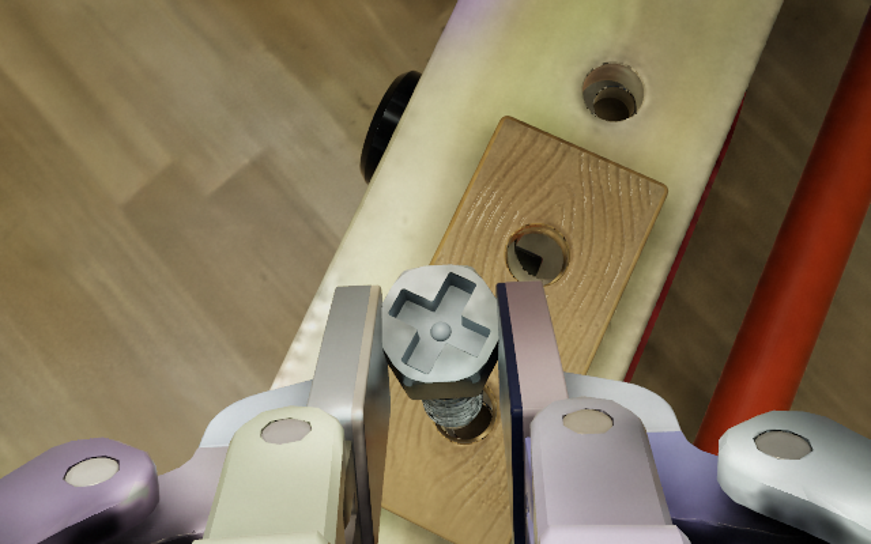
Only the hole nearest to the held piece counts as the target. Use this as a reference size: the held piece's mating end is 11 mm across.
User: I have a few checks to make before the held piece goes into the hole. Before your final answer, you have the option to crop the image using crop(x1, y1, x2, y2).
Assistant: crop(390, 330, 550, 490)
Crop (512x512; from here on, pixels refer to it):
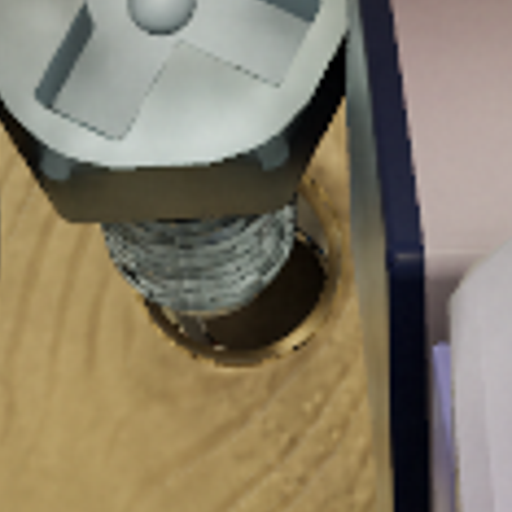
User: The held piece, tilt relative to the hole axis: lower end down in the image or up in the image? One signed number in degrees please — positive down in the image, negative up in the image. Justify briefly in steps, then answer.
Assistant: Lower end at (206, 251)
30 mm back along its center line: (180, 107)
If it were straight, that would be at (196, 225)
The difference has a component of 118.9 px up in the image
At about 19.65 px/mm, that's 118.9 / 19.65 = 6.1 mm
Its upper end leans asin(6.1 / 30) = 12° that way, so its lower end points down in the image
So: 12
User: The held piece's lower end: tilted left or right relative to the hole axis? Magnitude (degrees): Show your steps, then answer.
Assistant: Lower end at (206, 251)
30 mm back along its center line: (180, 107)
If it were straight, that would be at (196, 225)
The difference has a component of 16.1 px left
At about 19.57 px/mm, that's 16.1 / 19.57 = 0.8 mm
Its upper end leans asin(0.8 / 30) = 2° that way, so its lower end points right
So: right, 2°
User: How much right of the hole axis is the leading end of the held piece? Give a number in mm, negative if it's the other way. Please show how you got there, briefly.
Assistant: Lower end at (206, 251), hole at (237, 257)
Gap along the axis ≈ 13.2 mm
Pushed straight in, it lands at (209, 260)
Its miss has a component of 27.3 px left
Scale that way ≈ 15.48 px/mm
Offset = 27.3 / 15.48 = 1.8 mm
So: -1.8
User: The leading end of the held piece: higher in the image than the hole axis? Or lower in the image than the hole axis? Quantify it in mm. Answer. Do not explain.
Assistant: lower, 0.2 mm
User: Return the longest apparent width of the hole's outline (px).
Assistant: 213 px
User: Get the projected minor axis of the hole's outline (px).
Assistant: 208 px
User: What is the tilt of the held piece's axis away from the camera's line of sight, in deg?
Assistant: 14°
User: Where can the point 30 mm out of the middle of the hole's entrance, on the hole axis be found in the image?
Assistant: (233, 233)
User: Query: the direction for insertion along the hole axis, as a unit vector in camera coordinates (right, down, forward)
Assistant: [0.04, 0.19, 0.98]
